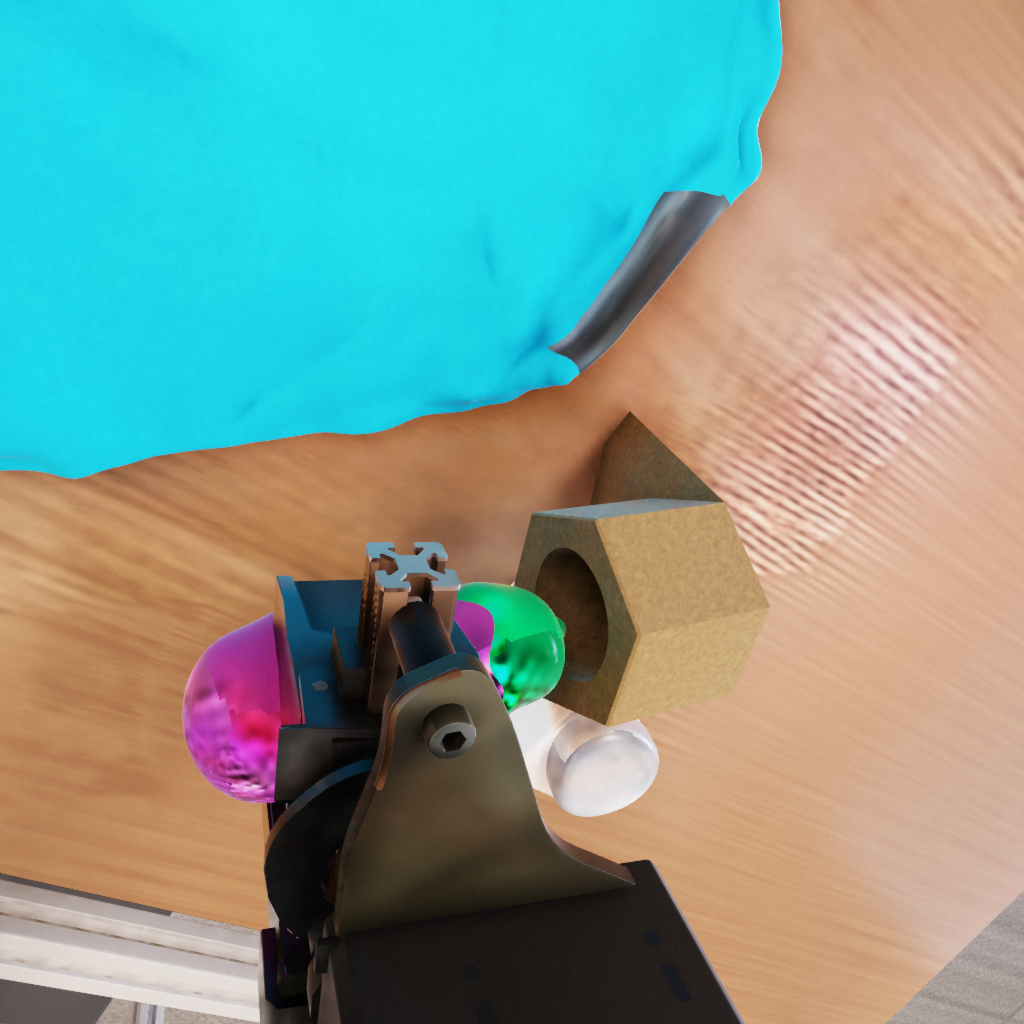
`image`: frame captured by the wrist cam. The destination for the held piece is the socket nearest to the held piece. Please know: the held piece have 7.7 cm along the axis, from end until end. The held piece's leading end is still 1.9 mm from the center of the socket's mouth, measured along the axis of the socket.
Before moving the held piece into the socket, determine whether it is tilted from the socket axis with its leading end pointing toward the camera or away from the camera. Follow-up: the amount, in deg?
0°
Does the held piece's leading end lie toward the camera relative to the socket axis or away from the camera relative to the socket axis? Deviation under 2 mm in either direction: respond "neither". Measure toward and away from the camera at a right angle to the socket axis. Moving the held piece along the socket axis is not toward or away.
neither
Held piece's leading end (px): (562, 627)
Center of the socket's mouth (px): (566, 615)
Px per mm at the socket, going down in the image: 4.7
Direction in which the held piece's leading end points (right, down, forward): [0.84, -0.17, 0.51]
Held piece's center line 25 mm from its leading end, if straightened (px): (456, 648)
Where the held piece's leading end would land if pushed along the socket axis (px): (570, 625)
